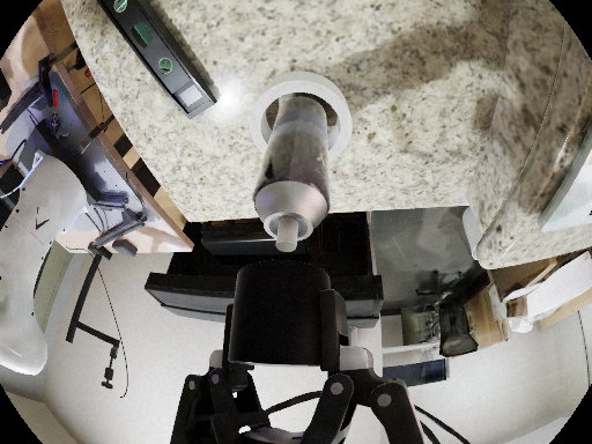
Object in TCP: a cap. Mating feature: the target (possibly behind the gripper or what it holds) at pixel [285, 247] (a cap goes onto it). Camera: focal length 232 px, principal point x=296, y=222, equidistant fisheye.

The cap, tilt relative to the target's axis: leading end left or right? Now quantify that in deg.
4° left
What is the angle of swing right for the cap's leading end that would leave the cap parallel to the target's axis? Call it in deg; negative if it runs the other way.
4
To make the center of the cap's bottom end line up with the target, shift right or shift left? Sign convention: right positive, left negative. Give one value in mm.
-1
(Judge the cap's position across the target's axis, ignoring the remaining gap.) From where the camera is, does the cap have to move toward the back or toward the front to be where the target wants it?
front
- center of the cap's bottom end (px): x=283, y=280
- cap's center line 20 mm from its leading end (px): x=282, y=315
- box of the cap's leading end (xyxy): [237, 259, 329, 295]
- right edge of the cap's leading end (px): x=328, y=282
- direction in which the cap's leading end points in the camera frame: [0.01, -0.80, 0.60]
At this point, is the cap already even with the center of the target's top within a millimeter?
no
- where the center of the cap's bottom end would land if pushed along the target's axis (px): x=286, y=253
